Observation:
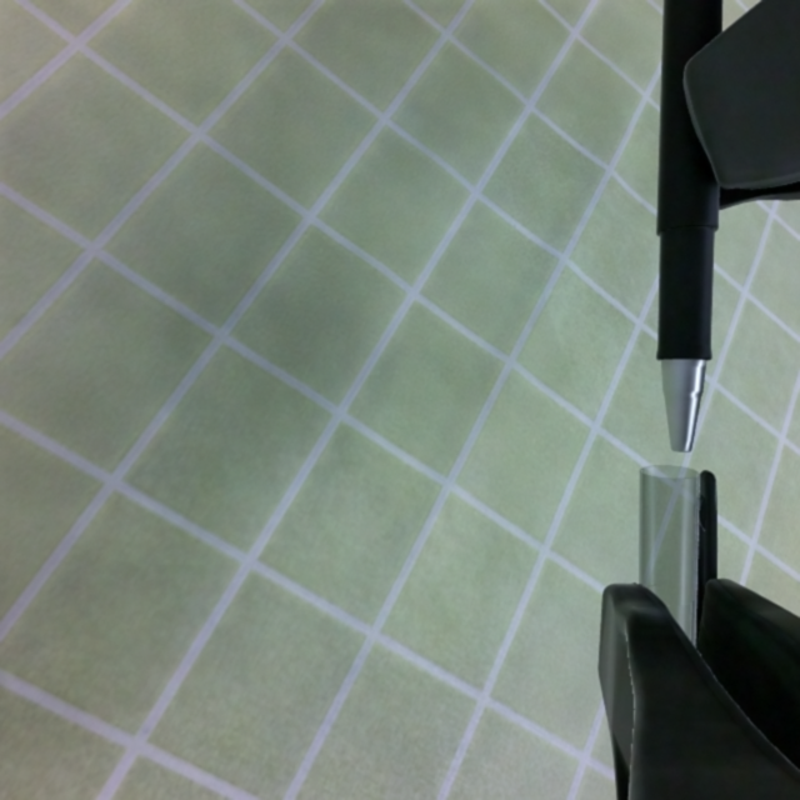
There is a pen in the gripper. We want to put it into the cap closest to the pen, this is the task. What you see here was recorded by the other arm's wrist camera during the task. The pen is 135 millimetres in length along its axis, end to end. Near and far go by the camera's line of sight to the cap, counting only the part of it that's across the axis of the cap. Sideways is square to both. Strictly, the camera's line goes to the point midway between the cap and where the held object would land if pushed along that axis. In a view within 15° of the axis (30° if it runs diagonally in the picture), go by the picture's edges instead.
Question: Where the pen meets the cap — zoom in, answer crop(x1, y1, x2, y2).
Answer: crop(550, 280, 800, 530)
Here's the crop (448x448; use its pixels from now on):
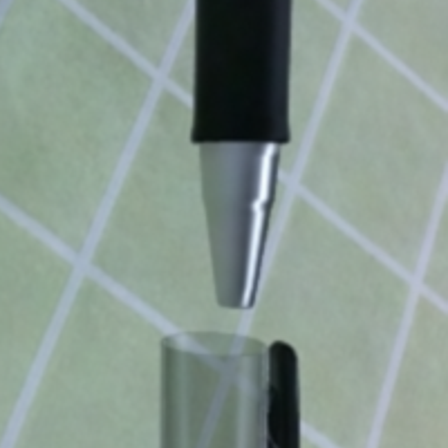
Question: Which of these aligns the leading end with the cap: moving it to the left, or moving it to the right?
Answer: Left
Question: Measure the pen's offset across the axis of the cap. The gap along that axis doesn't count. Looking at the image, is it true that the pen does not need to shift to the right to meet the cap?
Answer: Yes
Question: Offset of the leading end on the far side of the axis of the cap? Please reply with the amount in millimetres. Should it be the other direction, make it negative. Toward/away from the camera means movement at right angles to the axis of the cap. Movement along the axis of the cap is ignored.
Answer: -4
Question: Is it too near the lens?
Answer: Yes
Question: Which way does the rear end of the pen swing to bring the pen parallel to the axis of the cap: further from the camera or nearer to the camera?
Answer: Nearer
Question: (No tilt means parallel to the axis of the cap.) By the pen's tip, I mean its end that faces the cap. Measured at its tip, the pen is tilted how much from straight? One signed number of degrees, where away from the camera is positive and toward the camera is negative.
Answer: -6°
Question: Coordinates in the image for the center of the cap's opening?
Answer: (213, 343)
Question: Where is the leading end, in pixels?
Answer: (235, 307)
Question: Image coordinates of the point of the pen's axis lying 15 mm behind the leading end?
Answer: (239, 147)
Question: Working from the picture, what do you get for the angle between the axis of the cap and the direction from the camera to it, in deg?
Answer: 76
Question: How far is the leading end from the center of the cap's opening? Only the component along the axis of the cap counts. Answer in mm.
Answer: 5 mm
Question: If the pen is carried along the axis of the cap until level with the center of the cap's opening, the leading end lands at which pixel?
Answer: (234, 354)
